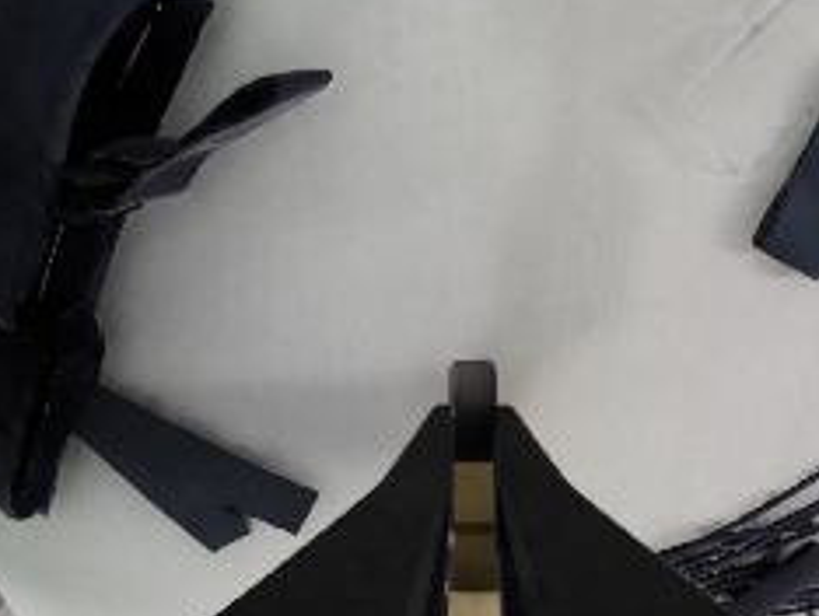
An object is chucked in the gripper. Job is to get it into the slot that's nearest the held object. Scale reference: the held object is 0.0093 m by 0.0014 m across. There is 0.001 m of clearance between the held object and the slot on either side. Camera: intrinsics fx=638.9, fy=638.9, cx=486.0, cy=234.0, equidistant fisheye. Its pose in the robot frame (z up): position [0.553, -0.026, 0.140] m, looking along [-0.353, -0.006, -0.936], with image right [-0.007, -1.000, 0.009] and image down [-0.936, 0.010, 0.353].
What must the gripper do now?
Swing the object's tail end 12 deg toward the camera, pivoting on its leading end. Twist it 3 deg counterclockwise, as seen from its tail end. Move the object 3.0 mm toward the camera. Then slide it straight in.
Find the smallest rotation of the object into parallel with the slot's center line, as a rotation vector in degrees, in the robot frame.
[0, -12, 0]
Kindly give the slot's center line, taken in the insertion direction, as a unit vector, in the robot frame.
[-1.00, 0.00, 0.00]
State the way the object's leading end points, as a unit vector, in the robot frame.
[-0.98, -0.01, 0.21]
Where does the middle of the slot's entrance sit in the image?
(475, 528)
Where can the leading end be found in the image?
(473, 461)
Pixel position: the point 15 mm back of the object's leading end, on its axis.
(471, 387)
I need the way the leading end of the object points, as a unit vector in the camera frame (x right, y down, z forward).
[0.01, 0.99, 0.14]
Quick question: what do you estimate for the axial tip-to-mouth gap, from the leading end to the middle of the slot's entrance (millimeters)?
15.6 mm
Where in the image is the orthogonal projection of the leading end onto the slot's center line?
(474, 471)
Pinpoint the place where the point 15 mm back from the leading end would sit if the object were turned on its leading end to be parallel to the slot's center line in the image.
(472, 396)
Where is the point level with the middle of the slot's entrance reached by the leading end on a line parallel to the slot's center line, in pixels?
(475, 517)
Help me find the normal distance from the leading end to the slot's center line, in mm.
3.0 mm
